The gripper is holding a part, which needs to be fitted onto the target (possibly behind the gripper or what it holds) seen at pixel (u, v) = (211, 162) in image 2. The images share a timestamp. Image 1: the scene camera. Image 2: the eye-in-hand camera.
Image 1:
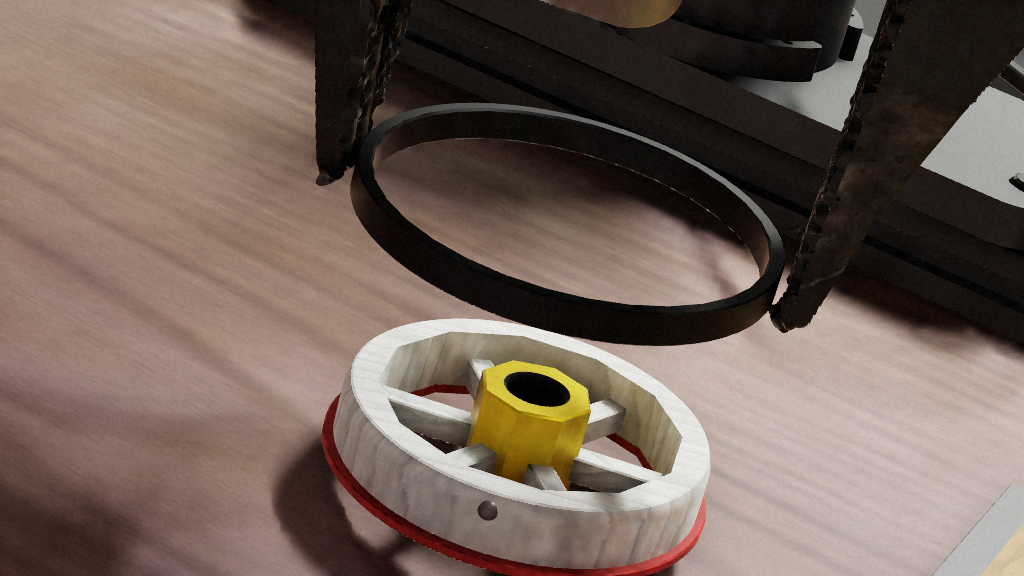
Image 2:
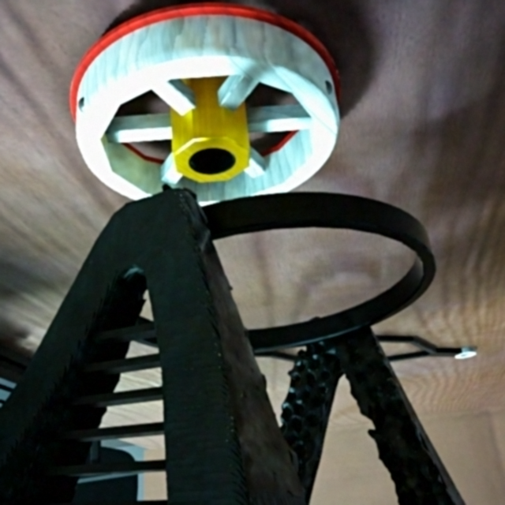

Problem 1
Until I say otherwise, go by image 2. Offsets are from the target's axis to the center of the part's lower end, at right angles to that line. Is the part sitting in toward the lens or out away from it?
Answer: in
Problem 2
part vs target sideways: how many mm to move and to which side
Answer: 10.2 mm, left
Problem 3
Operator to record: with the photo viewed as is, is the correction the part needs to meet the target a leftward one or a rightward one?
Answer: Leftward
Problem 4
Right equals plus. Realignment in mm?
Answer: -10.2 mm
